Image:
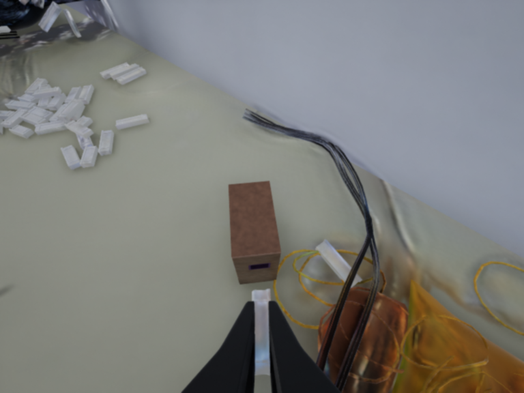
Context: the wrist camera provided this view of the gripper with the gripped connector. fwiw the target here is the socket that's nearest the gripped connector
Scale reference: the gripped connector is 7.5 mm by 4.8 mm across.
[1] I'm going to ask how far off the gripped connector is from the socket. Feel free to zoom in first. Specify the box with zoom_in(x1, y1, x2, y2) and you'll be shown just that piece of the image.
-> zoom_in(200, 240, 350, 390)
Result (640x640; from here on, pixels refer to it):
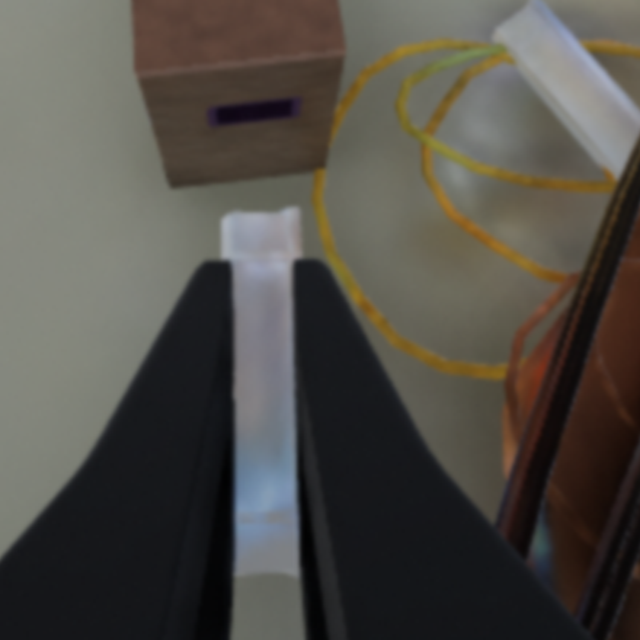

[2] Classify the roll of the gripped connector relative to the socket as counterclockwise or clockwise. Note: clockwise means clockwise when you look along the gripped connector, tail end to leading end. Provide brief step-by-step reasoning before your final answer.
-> Across its leading end, its midline runs from (226, 208) to (294, 210)
Matched to the socket, that would run from (225, 210) to (295, 209)
So it's rolled about 16° clockwise
Final answer: clockwise

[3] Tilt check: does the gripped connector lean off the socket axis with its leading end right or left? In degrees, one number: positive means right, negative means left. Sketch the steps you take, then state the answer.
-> Leading end at (260, 209)
30 mm back along its center line: (265, 552)
If it were straight, that would be at (296, 552)
The difference has a component of 31.3 px left
At about 10.92 px/mm, that's 31.3 / 10.92 = 2.9 mm
Its tail end leans asin(2.9 / 30) = 6° that way, so its leading end points right
Final answer: 6

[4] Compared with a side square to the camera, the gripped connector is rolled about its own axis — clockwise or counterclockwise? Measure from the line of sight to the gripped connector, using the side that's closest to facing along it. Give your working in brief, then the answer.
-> Across its leading end, its midline runs from (226, 208) to (294, 210)
Square to the camera, that would run from (225, 210) to (295, 209)
So it's rolled about 16° clockwise
Final answer: clockwise

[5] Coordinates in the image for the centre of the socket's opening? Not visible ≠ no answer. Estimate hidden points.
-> (254, 112)

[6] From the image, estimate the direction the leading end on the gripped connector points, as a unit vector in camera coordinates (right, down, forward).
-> [-0.02, -0.87, 0.50]

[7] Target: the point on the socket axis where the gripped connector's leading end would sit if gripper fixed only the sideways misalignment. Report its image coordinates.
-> (264, 209)

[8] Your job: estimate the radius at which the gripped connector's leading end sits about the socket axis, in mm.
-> 0.5
